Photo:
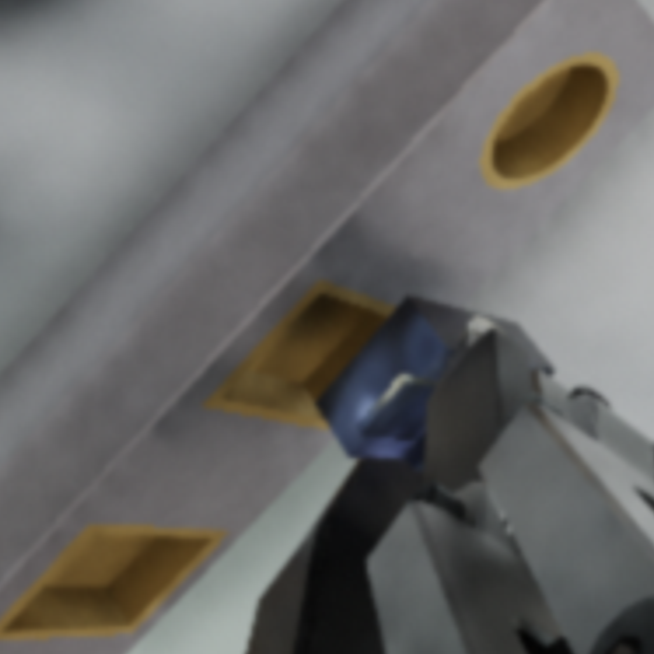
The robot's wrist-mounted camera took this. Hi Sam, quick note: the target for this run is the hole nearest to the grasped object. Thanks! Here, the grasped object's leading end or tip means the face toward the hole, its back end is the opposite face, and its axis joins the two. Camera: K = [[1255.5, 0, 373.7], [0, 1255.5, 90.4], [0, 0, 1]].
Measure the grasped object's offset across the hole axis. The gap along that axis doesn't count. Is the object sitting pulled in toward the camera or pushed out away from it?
Pulled in toward the camera, 5 mm.
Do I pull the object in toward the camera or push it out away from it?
Push it out away from the camera, 5 mm.
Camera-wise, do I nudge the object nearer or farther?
farther
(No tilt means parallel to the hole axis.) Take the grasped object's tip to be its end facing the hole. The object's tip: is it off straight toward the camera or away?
Away, by 3°.
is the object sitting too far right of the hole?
yes
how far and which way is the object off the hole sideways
10 mm right
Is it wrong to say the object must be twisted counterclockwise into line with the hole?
Yes
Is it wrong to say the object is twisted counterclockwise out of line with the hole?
No
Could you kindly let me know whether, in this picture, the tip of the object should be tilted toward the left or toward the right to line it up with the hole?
The tip should be tilted toward the left.
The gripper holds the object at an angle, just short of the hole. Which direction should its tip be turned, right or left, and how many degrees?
Left, 2 degrees
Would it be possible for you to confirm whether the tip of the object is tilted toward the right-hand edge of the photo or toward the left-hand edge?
It is tilted toward the right-hand edge.
